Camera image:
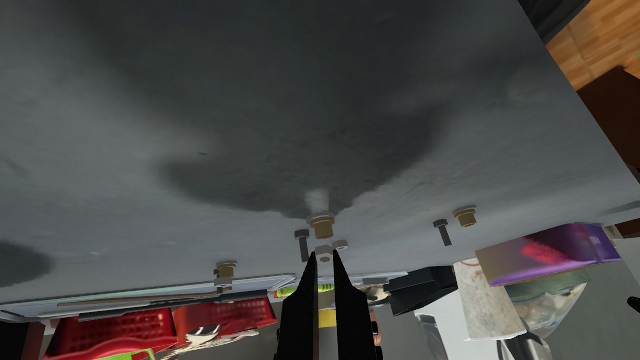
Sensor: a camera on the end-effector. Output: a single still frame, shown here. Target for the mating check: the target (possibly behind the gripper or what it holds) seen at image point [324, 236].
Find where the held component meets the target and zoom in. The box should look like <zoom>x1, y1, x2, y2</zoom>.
<zoom>270, 200, 370, 300</zoom>
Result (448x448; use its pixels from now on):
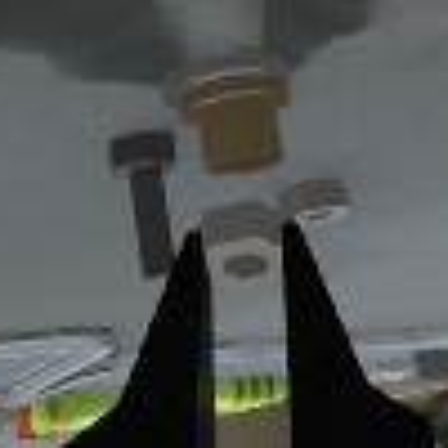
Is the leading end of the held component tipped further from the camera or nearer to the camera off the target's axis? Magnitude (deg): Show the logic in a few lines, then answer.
If it were straight, the held component would be seen about 78° from end-on
It's seen about 58° from end-on
Its back end leans 78 - 58 = 20° nearer to the camera, so its leading end points further from the camera
Final answer: 20° further
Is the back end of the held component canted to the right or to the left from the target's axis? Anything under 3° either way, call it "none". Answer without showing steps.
Left
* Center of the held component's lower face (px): [244, 229]
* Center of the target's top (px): [244, 163]
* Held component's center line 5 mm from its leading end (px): [246, 266]
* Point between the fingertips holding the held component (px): [244, 224]
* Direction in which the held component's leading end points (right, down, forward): [-0.03, -0.69, 0.72]
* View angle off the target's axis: 76°
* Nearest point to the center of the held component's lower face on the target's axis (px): [255, 222]
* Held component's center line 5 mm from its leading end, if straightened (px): [252, 270]
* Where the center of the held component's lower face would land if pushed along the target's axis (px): [234, 171]
